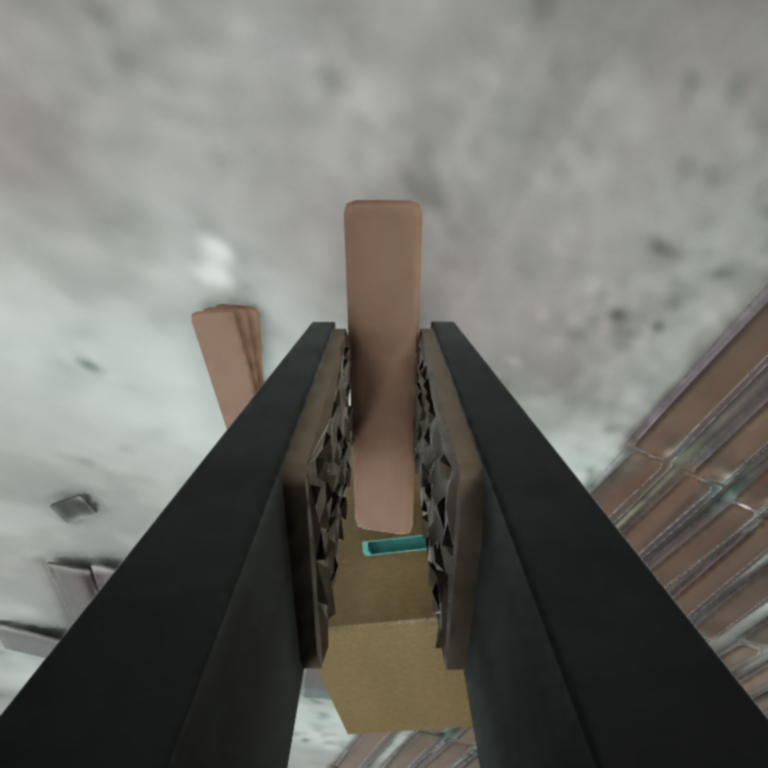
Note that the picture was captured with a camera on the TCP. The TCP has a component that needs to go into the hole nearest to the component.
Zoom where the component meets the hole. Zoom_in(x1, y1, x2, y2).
zoom_in(180, 310, 510, 640)
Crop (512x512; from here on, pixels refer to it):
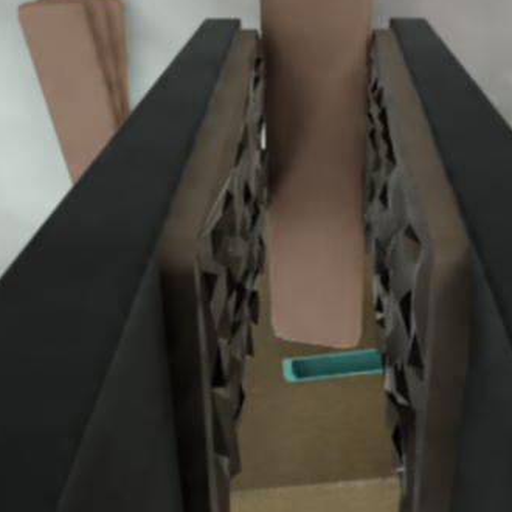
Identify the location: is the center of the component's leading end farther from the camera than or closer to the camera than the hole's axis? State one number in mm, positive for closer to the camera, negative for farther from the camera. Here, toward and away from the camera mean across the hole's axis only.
5
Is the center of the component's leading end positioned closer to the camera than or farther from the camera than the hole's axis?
closer
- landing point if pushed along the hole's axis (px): (328, 393)
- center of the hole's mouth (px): (339, 364)
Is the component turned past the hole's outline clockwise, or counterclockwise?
clockwise
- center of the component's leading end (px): (315, 344)
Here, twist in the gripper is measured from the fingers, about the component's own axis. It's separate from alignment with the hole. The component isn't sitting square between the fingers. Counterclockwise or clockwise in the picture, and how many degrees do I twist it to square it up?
Counterclockwise, 11°
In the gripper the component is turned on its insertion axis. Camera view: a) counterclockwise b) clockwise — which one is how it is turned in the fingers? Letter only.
b
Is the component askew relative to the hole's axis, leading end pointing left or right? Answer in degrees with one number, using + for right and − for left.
-11
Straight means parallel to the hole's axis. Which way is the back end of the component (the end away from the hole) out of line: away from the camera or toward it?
Away from the camera
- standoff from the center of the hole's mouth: 10 mm
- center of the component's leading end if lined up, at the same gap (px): (326, 315)
